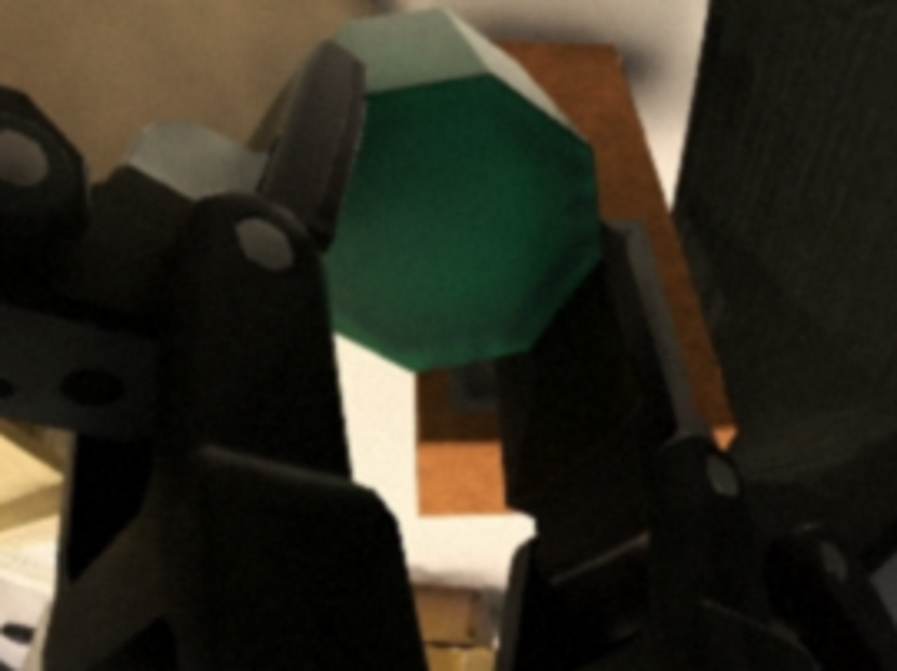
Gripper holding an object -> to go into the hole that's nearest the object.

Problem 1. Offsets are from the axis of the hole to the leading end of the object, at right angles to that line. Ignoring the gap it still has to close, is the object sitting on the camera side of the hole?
Yes
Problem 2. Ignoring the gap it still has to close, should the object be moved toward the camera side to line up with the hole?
No
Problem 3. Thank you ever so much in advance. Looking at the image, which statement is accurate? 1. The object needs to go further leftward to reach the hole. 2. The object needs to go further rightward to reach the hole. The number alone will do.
2
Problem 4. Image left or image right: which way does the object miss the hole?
Image left
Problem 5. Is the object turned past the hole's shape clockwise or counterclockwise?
counterclockwise
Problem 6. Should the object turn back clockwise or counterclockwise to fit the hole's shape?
clockwise
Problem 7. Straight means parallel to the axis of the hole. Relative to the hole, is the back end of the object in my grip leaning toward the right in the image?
No
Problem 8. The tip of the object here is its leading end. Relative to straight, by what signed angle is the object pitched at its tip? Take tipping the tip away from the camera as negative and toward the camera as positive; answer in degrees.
+17°
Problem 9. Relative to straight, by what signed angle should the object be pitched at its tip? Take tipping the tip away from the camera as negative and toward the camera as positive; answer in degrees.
-17°
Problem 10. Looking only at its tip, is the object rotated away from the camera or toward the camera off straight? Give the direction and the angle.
Toward the camera, 17°
